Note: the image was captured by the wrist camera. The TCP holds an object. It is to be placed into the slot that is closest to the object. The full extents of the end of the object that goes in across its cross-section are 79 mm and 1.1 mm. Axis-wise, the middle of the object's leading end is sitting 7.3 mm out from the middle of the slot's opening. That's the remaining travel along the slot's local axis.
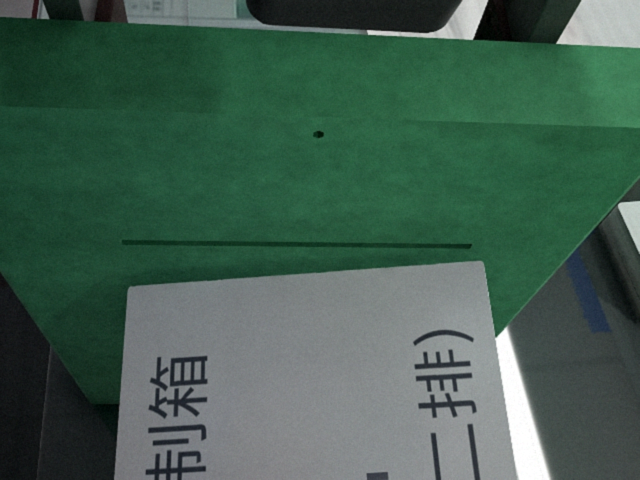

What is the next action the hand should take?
Swing the object's back end 7.1° toward the camera, pivoting on its leading end. Roll it 10.5° clockwise, as seen from its back end. Then slide it straight in.
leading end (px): (303, 273)
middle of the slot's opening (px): (301, 244)
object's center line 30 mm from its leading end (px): (308, 411)
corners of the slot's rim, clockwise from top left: (119, 239), (472, 244), (470, 248), (120, 244)
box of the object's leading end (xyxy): [129, 260, 483, 285]
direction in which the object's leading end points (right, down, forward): [-0.05, -0.92, 0.39]
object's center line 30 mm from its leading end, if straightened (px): (308, 407)
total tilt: 7.1°
